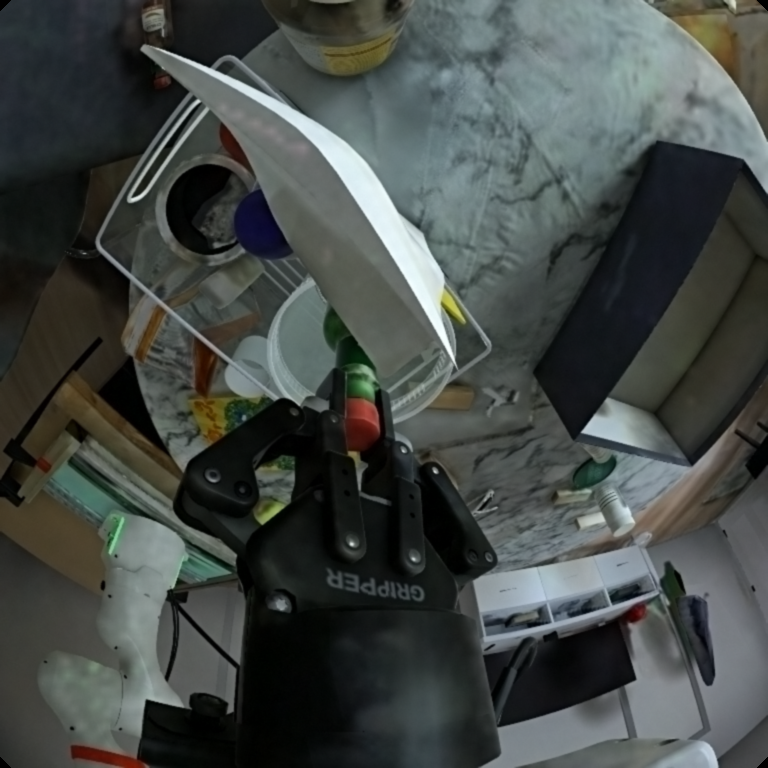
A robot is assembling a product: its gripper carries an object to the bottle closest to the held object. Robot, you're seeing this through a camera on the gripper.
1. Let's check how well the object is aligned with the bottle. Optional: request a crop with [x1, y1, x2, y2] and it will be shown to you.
[310, 360, 410, 460]
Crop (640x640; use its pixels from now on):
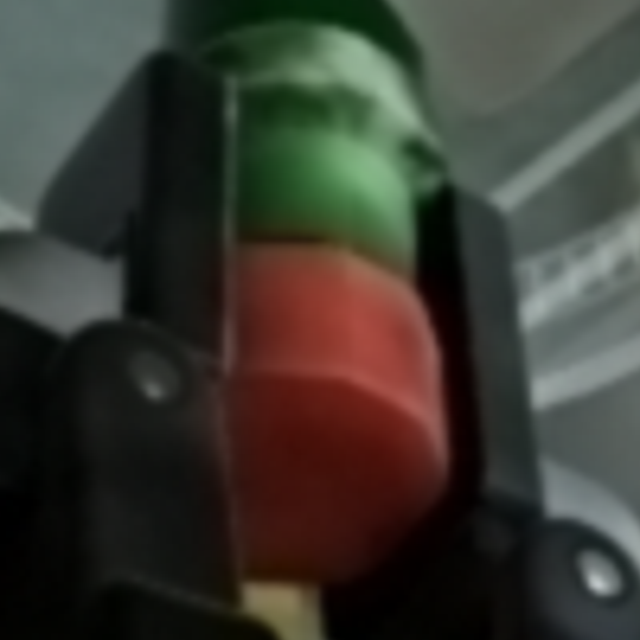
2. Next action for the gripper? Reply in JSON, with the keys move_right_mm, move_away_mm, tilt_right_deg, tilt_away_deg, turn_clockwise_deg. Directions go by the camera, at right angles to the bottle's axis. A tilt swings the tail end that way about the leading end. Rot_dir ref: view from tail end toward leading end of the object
{"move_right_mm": 0.3, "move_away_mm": 1.6, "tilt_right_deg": 0, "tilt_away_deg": 0, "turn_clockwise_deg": 0}
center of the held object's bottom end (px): x=285, y=353
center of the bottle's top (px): x=288, y=333
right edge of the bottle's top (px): x=416, y=333
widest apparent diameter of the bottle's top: 253 px
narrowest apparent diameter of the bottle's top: 189 px
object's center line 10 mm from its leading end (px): x=286, y=443
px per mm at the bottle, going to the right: 12.5
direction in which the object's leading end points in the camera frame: [-0.07, -0.61, 0.79]
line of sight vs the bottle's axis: 42°
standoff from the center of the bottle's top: 4.1 mm
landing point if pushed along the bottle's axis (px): x=285, y=318
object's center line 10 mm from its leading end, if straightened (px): x=285, y=442
